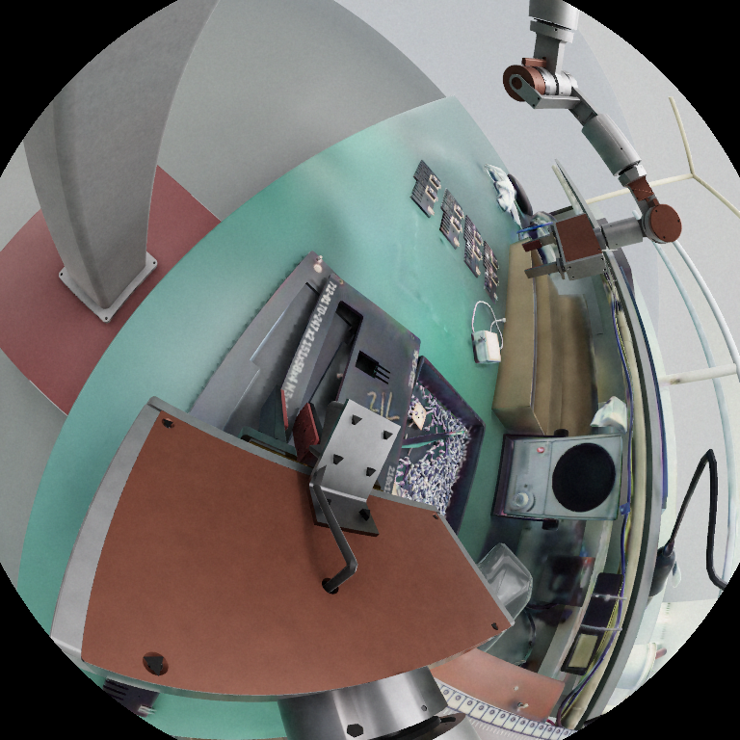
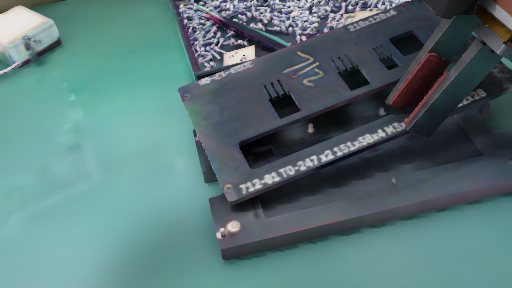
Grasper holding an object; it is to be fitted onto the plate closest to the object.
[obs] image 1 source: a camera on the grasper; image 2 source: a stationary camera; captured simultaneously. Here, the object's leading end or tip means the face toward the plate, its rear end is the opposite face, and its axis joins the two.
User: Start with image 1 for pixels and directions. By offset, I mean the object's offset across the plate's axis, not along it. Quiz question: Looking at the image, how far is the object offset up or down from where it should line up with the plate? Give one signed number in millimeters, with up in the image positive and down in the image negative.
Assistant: -28 mm

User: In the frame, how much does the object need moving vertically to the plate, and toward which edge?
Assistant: 28 mm, toward the top edge

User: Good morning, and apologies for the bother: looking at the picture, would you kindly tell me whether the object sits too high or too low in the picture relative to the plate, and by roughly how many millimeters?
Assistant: Too low, by 28 mm

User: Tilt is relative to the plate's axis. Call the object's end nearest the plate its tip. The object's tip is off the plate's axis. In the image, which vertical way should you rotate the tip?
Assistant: Up

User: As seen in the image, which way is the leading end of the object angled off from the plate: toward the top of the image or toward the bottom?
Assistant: bottom

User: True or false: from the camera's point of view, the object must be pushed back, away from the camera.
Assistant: False

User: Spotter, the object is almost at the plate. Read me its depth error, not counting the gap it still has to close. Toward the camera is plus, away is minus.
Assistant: -29 mm

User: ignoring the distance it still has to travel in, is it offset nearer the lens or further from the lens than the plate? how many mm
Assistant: further from the lens, 29 mm

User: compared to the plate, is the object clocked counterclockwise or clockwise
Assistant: counterclockwise

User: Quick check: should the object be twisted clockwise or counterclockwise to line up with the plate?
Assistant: clockwise

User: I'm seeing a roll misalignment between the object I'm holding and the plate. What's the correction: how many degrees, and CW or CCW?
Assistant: 8° CW
